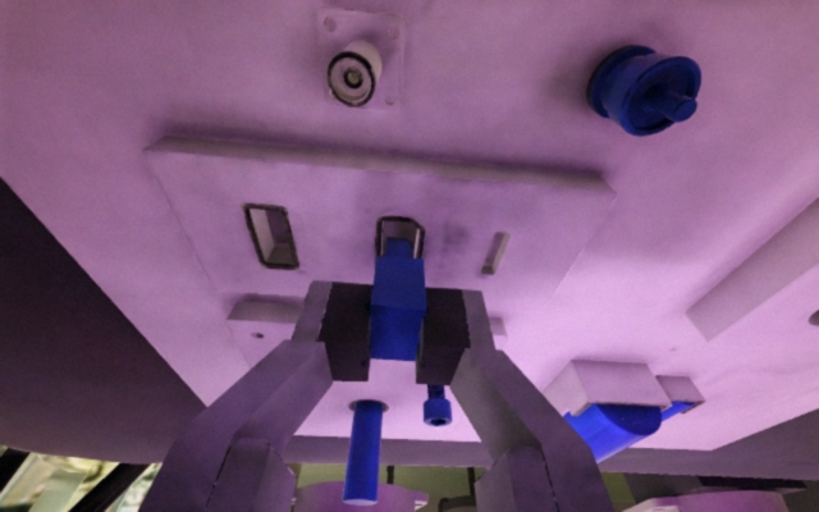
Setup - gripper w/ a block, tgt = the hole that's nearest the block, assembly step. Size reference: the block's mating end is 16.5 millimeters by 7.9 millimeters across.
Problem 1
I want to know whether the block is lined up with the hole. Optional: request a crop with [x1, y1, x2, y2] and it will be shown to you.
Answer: [280, 150, 490, 360]
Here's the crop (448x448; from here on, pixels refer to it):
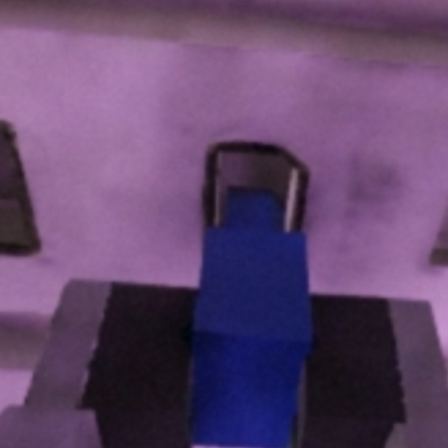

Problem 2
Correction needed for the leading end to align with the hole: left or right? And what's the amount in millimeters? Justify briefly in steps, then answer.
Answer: Leading end at (251, 233), hole at (253, 212)
Gap along the axis ≈ 2.4 mm
Pushed straight in, it lands at (252, 222)
Its miss has a component of 0.9 px left
Scale that way ≈ 7.13 px/mm
Offset = 0.9 / 7.13 = 0.1 mm
So: 0.1 mm right

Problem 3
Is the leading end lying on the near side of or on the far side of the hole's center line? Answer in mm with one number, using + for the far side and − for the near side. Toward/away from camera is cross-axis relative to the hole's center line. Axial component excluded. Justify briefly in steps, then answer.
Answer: Leading end at (251, 233), hole at (253, 212)
Gap along the axis ≈ 2.4 mm
Pushed straight in, it lands at (252, 222)
Its miss has a component of 9.5 px to the far side
Scale that way ≈ 5.36 px/mm
Offset = 9.5 / 5.36 = 1.8 mm
So: 1.8

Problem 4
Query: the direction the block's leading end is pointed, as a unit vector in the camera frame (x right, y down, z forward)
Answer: [0.00, -0.67, 0.74]

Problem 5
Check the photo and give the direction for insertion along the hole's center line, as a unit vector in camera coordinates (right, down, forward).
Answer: [0.00, -0.67, 0.74]

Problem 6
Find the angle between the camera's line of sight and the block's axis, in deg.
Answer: 43

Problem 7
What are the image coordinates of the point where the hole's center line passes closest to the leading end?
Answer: (253, 224)
